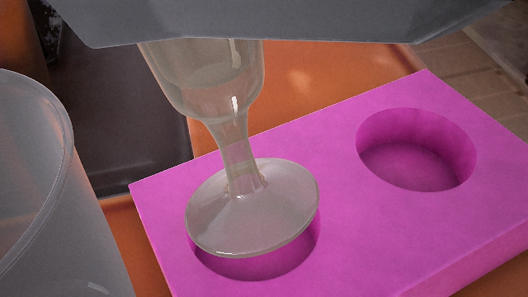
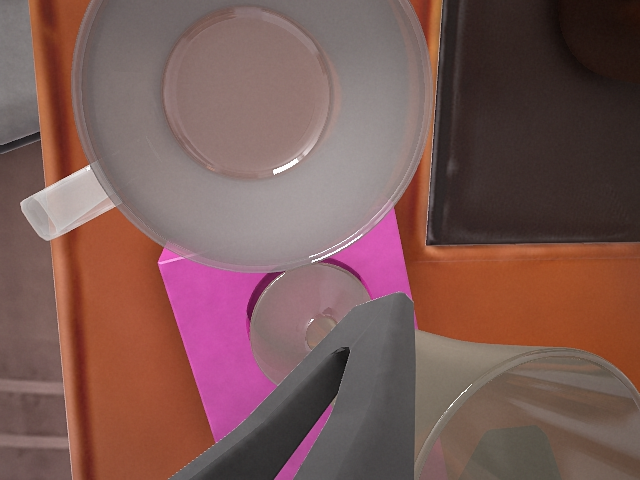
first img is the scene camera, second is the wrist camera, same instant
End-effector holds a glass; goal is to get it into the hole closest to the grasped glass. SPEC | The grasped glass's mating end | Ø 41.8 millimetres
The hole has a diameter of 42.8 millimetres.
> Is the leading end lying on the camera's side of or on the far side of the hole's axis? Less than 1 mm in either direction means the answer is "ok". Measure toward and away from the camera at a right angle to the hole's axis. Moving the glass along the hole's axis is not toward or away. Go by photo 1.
ok
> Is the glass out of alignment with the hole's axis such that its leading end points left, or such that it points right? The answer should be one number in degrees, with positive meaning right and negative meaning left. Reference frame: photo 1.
11
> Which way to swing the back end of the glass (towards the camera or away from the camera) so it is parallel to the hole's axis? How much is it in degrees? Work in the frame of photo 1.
Towards, 12°
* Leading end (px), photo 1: x=252, y=205
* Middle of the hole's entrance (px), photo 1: x=253, y=219
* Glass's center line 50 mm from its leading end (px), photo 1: x=203, y=55
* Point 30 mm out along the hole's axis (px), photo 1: x=248, y=155
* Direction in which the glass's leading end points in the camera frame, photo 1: [0.22, 0.80, 0.56]
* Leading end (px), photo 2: x=313, y=327
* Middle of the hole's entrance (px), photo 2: x=311, y=318
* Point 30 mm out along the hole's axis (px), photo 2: x=324, y=358
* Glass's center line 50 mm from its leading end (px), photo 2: x=385, y=375
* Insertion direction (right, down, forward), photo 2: [-0.13, -0.25, 0.96]
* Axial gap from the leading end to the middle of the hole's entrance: 8.1 mm
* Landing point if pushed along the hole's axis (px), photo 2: x=310, y=318
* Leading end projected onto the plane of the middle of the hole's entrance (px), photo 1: x=253, y=220
